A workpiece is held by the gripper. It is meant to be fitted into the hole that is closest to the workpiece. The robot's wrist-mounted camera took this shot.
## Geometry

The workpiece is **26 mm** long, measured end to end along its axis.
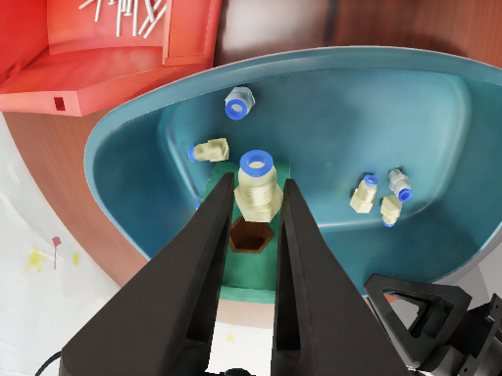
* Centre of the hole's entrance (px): [249, 233]
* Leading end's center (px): [259, 204]
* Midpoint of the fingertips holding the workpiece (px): [259, 185]
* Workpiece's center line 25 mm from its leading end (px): [256, 162]
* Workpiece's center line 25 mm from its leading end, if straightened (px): [255, 153]
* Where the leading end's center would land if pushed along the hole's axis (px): [261, 233]
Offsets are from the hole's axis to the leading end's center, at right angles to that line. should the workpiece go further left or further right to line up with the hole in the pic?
further left
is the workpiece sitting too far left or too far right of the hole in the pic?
too far right
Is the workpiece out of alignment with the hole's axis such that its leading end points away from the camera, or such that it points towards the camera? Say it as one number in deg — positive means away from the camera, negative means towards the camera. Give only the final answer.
11
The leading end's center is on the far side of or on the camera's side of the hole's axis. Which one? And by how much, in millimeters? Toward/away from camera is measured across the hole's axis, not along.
Camera's side, 0.7 mm
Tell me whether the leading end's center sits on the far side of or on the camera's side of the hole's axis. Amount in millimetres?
Camera's side, 0.7 mm
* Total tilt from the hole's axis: 11 degrees
